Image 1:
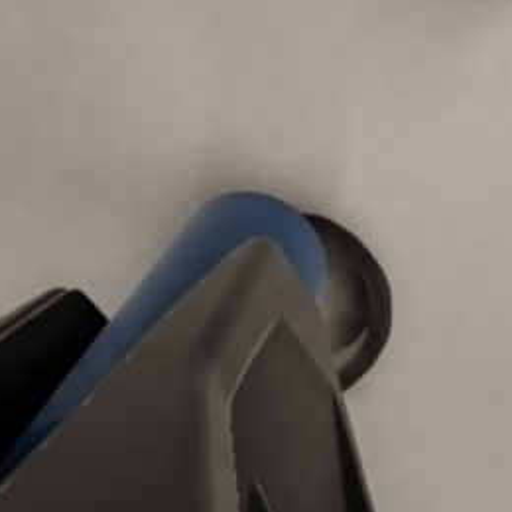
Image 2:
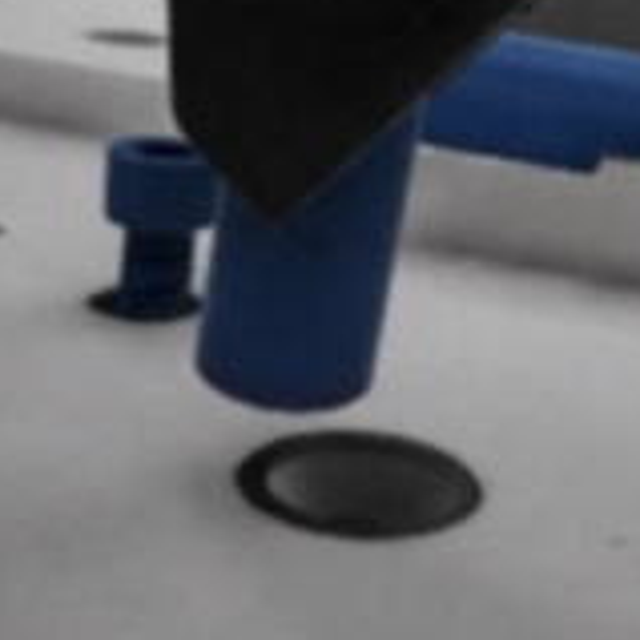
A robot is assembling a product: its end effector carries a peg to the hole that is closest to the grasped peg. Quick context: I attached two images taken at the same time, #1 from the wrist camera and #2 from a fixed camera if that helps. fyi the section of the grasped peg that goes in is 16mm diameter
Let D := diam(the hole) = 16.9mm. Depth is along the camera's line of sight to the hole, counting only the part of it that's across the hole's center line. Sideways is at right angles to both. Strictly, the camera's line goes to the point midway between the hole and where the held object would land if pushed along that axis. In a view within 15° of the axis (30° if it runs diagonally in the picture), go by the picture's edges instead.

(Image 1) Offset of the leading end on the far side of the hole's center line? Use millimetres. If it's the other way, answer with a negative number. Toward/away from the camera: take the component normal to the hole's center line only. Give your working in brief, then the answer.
Image 1: leading end at (250, 264), hole at (293, 309)
Image 2: leading end at (283, 372), hole at (362, 480)
Let g be the gap along the axis, d the offset away from image 1's camera, and s the offset to the right in image 1
s ≈ -6.4 mm
In image 1 it looks -2.1 mm out along the axis: 0.33 g + 0.94 d + 0.07 s = -2.1
In image 2 it looks 8.9 mm out along the axis: 0.9 g - 0.38 d + 0.2 s = 8.9
Solving: g = 9.2 mm, d = -5.0 mm
So: -5.0
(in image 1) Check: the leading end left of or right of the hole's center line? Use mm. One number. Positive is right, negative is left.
-6.4
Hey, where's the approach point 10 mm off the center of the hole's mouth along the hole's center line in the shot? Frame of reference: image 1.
(279, 337)
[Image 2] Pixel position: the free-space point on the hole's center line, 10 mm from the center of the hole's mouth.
(373, 378)
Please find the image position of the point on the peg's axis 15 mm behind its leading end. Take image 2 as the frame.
(308, 218)
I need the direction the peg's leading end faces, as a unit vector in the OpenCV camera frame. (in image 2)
[-0.20, 0.94, 0.29]
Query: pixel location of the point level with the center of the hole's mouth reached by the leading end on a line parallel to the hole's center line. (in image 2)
(275, 466)
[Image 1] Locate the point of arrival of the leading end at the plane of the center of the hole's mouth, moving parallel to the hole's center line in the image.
(266, 242)
